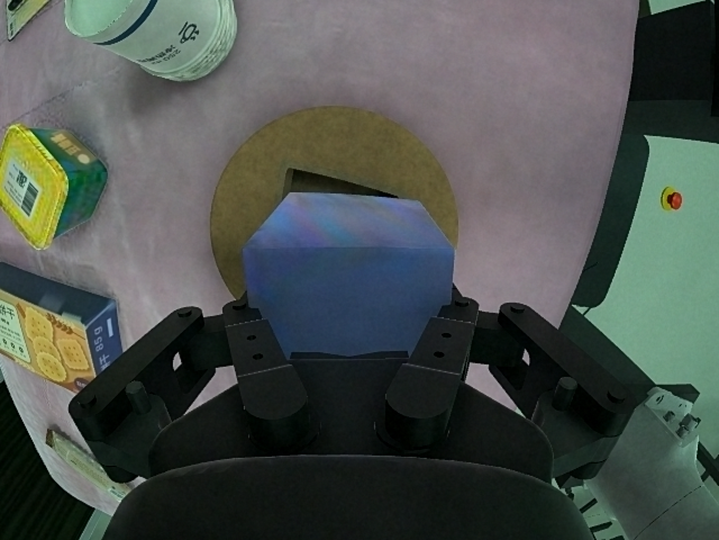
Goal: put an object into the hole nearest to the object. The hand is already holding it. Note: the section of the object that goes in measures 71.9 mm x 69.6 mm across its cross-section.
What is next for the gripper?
Roll the object 11° clockwise, as seen from its rear end. Move the object 14.2 mm left and 2.0 mm toward the camera. Then slide it straight in.

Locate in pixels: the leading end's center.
(353, 260)

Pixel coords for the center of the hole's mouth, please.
(331, 237)

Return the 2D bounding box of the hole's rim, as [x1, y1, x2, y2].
[267, 167, 402, 302]

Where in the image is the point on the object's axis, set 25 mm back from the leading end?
(353, 278)

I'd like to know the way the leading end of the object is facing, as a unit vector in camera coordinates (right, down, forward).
[-0.01, -0.37, 0.93]

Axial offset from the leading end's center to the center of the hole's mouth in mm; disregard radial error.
Hard to tell from this far: about 24 to 47 mm. A closer look would help.

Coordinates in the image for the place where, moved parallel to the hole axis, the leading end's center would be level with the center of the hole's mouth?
(353, 243)

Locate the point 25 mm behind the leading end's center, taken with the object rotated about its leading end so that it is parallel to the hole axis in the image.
(353, 277)

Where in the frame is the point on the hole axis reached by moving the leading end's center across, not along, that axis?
(327, 253)
